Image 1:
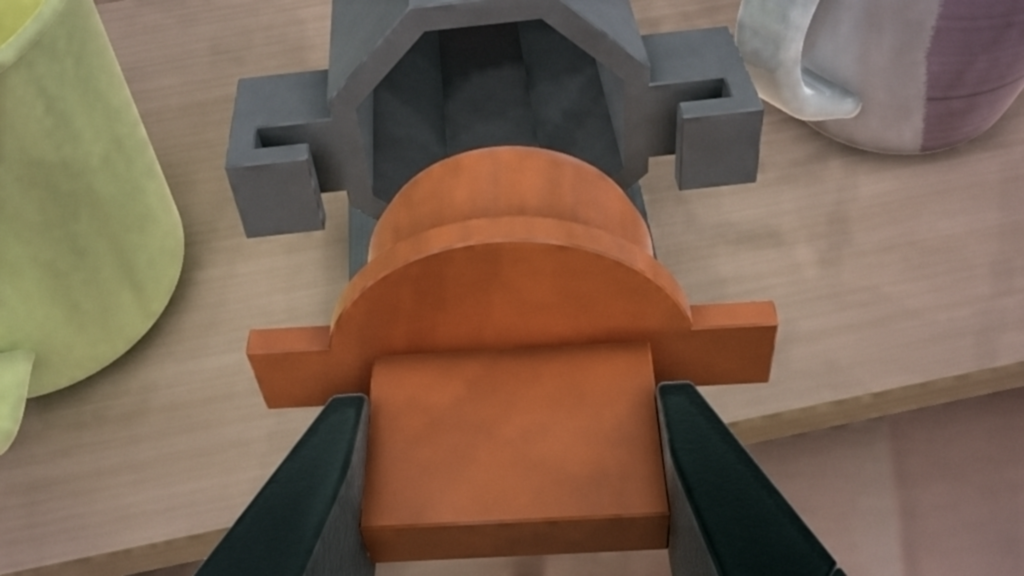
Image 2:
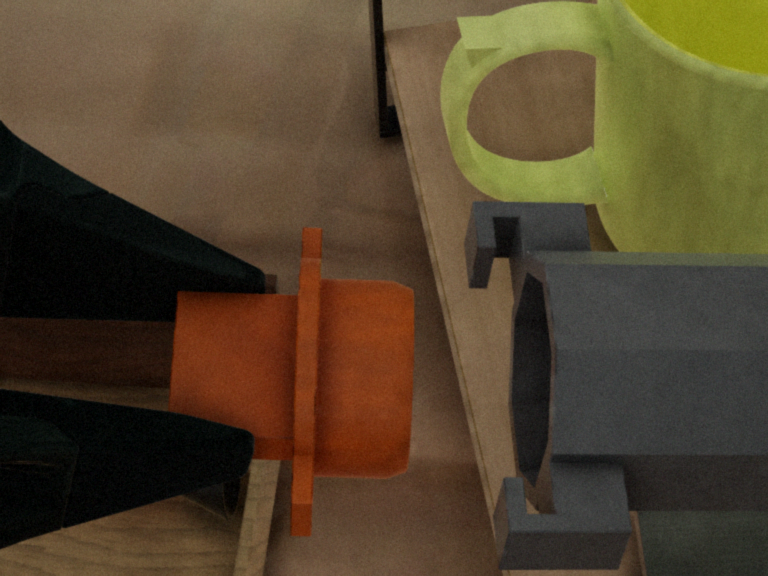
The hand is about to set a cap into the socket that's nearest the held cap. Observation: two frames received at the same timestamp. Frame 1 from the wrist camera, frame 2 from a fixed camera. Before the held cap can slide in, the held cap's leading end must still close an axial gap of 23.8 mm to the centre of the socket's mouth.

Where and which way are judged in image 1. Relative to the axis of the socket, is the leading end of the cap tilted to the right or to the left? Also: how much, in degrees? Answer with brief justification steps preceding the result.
Leading end at [510, 243]
30 mm back along its center line: [513, 421]
If it were straight, that would be at [532, 409]
The difference has a component of 19.8 px to the left
At about 8.35 px/mm, that's 19.8 / 8.35 = 2.4 mm
Its tail end leans asin(2.4 / 30) = 5° that way, so its leading end points to the right
=> 5° right
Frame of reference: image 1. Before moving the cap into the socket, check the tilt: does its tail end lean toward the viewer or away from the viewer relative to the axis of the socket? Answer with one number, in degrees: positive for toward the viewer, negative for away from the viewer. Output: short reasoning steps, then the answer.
If it were straight, the cap would be seen about 42° from end-on
It's seen about 46° from end-on
Its tail end leans 46 - 42 = 4° away from the viewer, so its leading end points toward the viewer
=> -4
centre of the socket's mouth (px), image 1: [494, 139]
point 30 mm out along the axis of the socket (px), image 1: [511, 272]
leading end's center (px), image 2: [409, 380]
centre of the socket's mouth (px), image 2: [530, 379]
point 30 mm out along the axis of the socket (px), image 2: [378, 377]
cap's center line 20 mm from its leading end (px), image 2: [306, 376]
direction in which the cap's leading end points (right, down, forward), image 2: [1.00, 0.03, 0.02]
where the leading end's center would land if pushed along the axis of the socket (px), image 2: [530, 381]
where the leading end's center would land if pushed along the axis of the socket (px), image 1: [496, 141]
